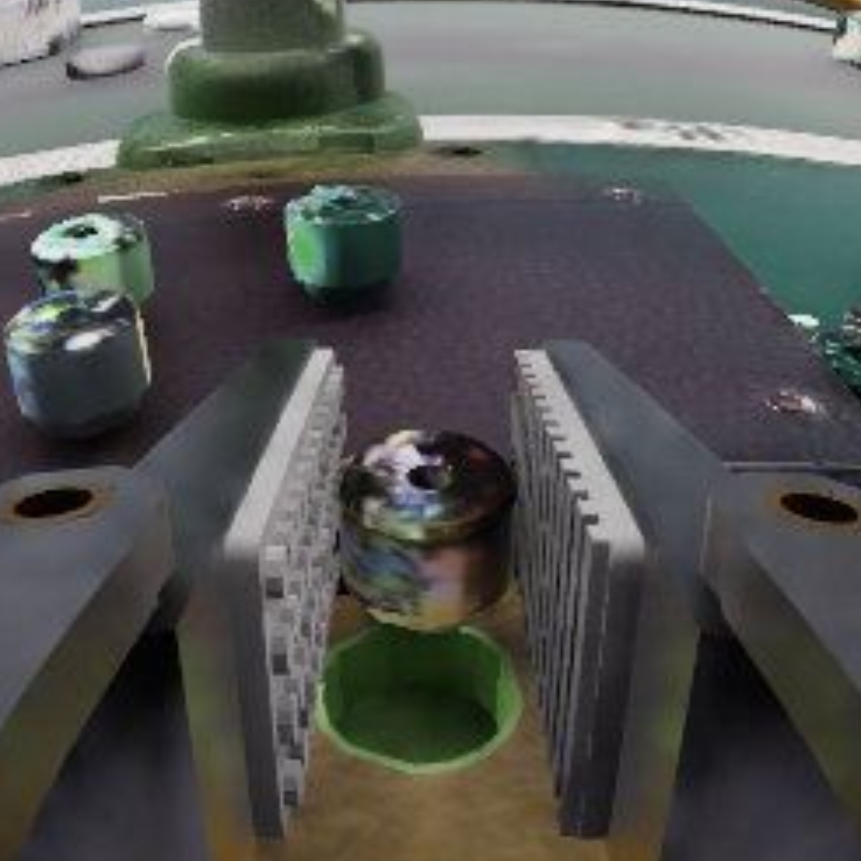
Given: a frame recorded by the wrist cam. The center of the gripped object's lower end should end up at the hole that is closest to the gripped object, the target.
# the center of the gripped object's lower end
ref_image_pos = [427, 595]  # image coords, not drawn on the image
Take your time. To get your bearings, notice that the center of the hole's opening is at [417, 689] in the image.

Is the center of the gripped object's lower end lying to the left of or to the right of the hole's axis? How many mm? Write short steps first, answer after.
Bottom at [427, 595], hole at [417, 689]
Gap along the axis ≈ 4.2 mm
Pushed straight in, it lands at [426, 622]
Its miss has a component of 8.1 px right
Scale that way ≈ 8.92 px/mm
Offset = 8.1 / 8.92 = 0.9 mm
Answer: Right, 0.9 mm

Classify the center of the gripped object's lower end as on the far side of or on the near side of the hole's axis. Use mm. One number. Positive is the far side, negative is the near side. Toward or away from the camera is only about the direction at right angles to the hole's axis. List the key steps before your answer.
Bottom at [427, 595], hole at [417, 689]
Gap along the axis ≈ 4.2 mm
Pushed straight in, it lands at [426, 622]
Its miss has a component of 67.0 px to the far side
Scale that way ≈ 6.36 px/mm
Offset = 67.0 / 6.36 = 10.5 mm
Answer: 10.5

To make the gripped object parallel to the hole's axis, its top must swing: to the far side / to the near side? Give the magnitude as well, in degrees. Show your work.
Bottom at [427, 595]
10 mm back along its center line: [428, 526]
If it were straight, that would be at [428, 525]
The difference has a component of 1.1 px to the near side
At about 5.8 px/mm, that's 1.1 / 5.8 = 0.2 mm
Its top leans asin(0.2 / 10) = 1° that way, so its bottom points to the far side
Answer: Far side, 1°

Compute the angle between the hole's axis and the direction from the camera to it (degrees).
43°

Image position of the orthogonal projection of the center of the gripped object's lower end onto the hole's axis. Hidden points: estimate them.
[418, 662]
